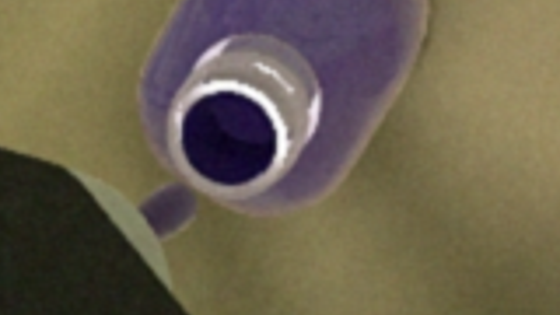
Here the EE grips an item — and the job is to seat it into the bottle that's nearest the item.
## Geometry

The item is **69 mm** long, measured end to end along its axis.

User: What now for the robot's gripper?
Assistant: Tilt the item's tail end 5° to the right and 7° toward the bottom of the picture, pivoting on its leading end. Then guide it straight in.
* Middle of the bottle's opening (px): (228, 138)
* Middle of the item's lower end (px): (180, 201)
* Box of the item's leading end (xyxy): [158, 179, 202, 224]
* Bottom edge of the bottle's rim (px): (228, 185)
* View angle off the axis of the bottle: 22°
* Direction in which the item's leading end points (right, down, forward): [0.29, -0.07, 0.96]
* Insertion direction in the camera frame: [0.20, -0.21, 0.96]
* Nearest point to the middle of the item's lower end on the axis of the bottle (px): (195, 189)
